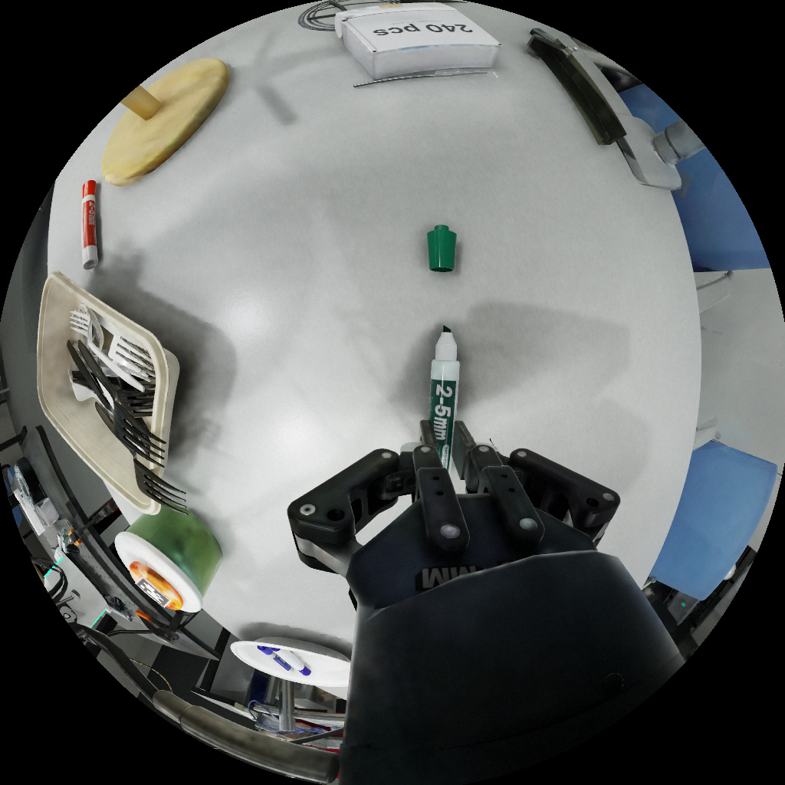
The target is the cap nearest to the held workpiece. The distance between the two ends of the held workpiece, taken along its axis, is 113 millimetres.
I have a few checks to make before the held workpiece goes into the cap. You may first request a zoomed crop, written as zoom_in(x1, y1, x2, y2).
zoom_in(360, 240, 500, 380)
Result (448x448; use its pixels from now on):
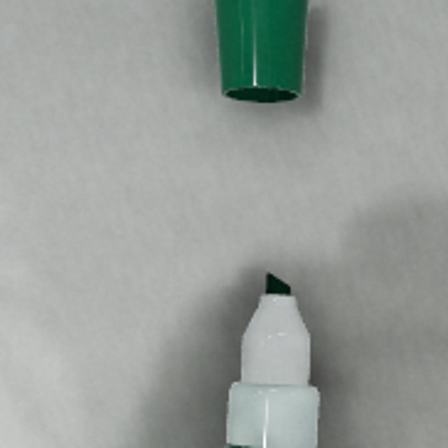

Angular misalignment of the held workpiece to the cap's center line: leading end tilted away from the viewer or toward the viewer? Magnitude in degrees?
away, 7°

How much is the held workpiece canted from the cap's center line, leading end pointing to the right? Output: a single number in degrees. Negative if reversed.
0

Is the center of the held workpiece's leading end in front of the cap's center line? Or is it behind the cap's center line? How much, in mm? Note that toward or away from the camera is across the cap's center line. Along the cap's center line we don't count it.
Unclear from this view: somewhere between 1.0 mm behind and 12.0 mm behind. I'd look again from closer, or from another side.
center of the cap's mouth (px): (261, 95)
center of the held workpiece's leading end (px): (274, 272)
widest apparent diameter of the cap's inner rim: 71 px
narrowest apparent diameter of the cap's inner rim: 14 px
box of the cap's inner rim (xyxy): [226, 87, 297, 102]
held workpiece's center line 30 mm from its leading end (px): (267, 426)
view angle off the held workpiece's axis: 83°
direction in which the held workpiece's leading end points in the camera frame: [0.04, -0.99, -0.13]

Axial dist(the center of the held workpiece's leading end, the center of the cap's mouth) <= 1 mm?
no
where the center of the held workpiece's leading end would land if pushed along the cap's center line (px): (276, 99)
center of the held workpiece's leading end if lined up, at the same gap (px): (259, 271)
